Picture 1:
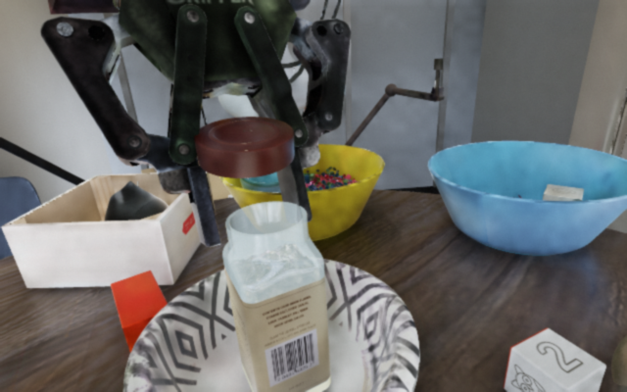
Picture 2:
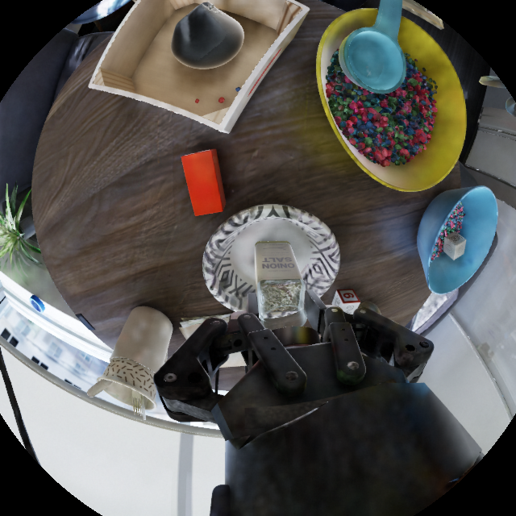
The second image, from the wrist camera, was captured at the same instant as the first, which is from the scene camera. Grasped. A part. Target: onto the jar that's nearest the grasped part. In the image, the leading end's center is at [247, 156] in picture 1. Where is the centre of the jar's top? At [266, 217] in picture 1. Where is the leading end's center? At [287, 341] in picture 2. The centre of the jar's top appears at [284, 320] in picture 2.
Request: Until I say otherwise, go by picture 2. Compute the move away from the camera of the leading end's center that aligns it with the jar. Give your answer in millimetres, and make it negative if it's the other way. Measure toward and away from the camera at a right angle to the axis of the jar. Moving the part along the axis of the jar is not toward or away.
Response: 10.9

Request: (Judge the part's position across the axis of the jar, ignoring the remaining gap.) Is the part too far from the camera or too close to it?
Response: Too close to the camera, by 10.9 mm.
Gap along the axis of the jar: 27.8 mm

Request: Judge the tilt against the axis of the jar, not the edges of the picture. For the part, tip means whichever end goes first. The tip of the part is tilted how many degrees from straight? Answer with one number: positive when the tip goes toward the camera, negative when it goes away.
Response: +9.4°

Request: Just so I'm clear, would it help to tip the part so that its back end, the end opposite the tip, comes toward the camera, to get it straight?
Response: Yes
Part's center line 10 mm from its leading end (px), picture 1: [245, 136]
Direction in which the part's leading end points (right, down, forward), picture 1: [-0.01, 0.86, 0.51]
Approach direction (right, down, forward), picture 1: [0.06, 0.93, 0.37]

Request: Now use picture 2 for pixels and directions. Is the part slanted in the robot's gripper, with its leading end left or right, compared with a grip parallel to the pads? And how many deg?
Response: Can't tell exactly from this view: probably between 18.0° left and 21.0° right. A closer look or another angle would help.
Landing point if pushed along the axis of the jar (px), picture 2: [282, 312]
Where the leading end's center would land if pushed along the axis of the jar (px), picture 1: [254, 210]
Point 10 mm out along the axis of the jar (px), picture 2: [286, 330]

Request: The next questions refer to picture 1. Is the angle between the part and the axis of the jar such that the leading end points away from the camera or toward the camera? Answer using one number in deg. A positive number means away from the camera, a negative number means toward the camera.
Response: 9.5

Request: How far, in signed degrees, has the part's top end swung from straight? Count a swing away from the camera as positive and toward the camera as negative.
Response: -9.5°

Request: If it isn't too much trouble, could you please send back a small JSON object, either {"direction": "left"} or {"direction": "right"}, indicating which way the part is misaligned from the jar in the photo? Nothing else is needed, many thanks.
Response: {"direction": "left"}

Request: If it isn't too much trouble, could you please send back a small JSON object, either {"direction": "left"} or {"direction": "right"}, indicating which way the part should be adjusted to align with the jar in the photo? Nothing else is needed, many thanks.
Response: {"direction": "right"}
